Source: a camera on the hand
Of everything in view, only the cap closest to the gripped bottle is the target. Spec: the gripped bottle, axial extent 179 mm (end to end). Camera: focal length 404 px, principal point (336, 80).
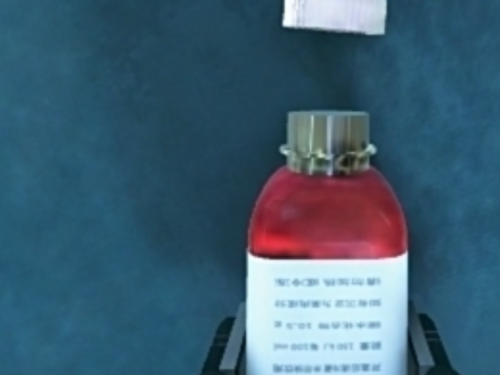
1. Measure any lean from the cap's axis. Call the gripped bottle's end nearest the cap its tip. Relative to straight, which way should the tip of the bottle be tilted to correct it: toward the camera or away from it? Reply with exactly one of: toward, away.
toward
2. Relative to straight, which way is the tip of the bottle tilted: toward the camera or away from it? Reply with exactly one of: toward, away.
away
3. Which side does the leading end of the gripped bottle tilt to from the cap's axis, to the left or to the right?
Left
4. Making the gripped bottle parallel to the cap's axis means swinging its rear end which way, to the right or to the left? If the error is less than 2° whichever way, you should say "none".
Left
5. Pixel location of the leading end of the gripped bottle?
(328, 112)
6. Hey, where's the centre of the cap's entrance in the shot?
(333, 30)
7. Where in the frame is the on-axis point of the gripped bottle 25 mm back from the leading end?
(327, 174)
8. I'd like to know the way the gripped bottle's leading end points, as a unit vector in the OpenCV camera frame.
[0.01, -1.00, 0.02]
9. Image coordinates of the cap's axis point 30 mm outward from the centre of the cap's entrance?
(328, 105)
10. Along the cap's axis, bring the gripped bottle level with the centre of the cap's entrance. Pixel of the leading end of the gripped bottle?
(334, 30)
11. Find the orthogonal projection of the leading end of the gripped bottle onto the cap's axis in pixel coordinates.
(327, 113)
